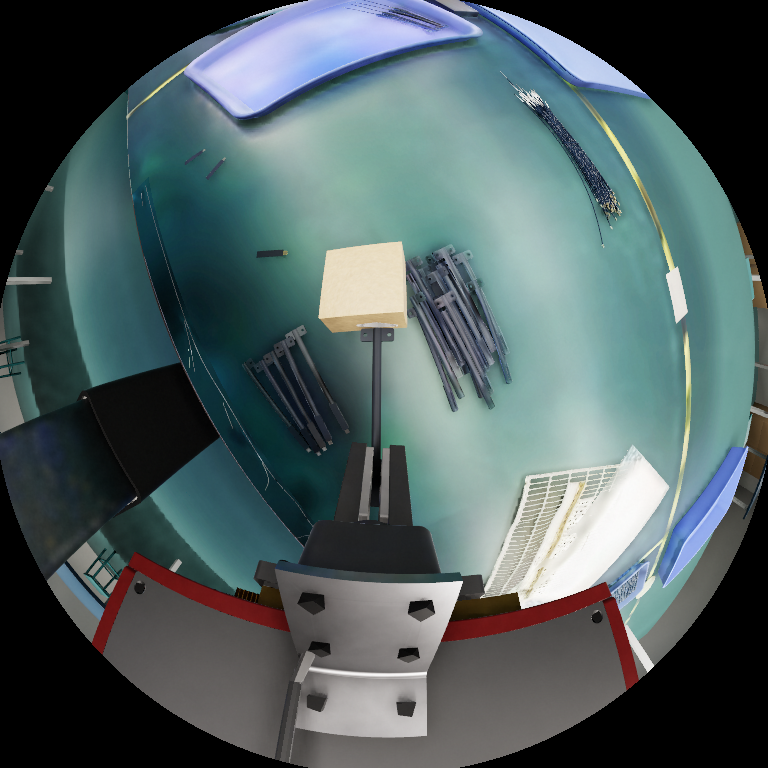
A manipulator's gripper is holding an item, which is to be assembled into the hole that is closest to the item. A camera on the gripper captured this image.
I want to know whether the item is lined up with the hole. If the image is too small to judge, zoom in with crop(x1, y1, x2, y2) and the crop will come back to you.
crop(280, 310, 460, 490)
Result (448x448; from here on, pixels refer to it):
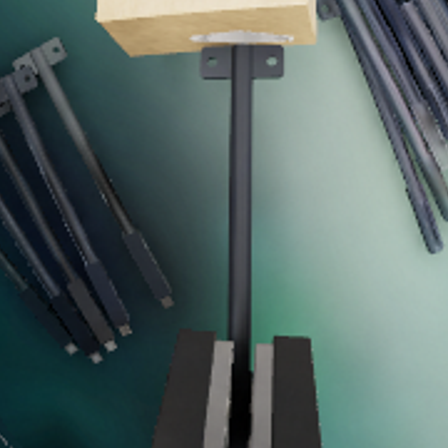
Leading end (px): (242, 45)
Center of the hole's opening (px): (241, 37)
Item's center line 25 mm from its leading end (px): (240, 158)
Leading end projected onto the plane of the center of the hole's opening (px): (242, 30)
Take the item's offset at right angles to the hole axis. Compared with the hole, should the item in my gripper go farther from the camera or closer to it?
It should go farther from the camera.
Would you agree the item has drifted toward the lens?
Yes
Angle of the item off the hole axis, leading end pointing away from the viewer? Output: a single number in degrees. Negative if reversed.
-1.4
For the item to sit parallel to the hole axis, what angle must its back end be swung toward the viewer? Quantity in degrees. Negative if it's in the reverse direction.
1.4
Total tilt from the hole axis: 1.4°
